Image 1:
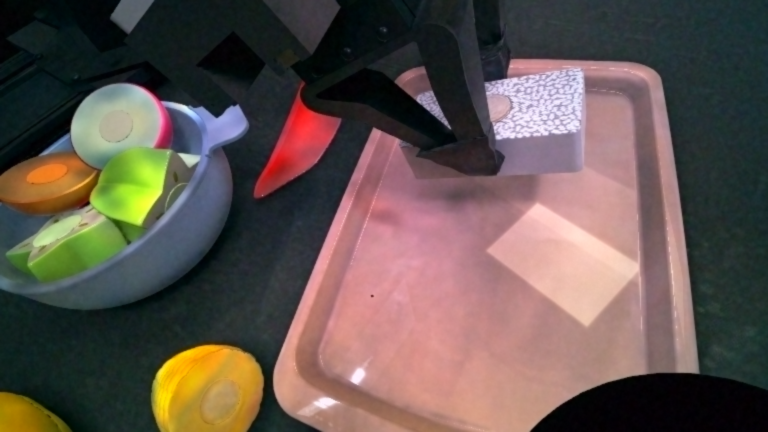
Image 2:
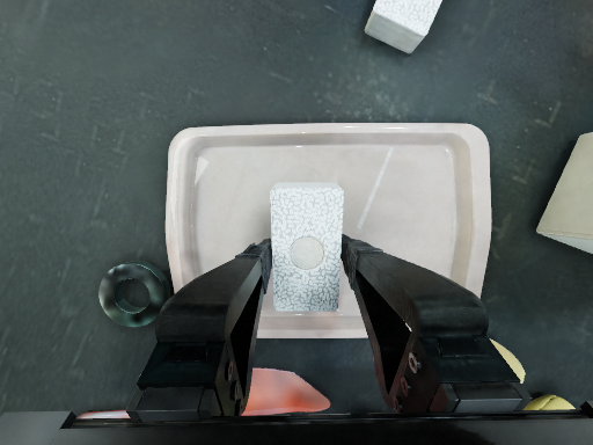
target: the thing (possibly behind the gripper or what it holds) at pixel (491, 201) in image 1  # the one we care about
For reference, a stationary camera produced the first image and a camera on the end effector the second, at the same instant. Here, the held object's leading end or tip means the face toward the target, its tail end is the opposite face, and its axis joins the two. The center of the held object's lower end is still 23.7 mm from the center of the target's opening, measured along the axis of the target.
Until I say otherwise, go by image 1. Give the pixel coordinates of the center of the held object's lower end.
(496, 146)
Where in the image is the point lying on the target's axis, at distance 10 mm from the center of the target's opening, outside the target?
(491, 188)
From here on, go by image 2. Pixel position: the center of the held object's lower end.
(305, 240)
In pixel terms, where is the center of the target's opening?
(323, 235)
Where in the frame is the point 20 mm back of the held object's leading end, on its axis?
(306, 253)
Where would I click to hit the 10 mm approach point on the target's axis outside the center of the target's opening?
(324, 237)
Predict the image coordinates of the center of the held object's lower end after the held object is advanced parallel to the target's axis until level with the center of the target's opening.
(304, 234)
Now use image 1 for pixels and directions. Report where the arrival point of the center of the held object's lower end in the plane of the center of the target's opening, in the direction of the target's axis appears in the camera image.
(496, 180)
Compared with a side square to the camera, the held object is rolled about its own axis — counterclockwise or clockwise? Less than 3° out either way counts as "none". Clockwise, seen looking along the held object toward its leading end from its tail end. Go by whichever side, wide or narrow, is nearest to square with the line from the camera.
clockwise
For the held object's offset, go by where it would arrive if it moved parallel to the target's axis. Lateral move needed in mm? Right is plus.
-2.8 mm
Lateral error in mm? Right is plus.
2.8 mm
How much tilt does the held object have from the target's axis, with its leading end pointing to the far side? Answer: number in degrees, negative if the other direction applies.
-2
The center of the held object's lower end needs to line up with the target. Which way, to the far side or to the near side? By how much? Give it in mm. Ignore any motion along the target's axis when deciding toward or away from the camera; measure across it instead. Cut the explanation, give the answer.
near side, 12.8 mm
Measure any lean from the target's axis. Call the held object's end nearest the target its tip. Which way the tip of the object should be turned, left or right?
It should be turned to the left.
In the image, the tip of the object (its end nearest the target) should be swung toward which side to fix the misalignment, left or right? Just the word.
left
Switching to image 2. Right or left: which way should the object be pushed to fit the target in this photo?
It should be pushed to the right.
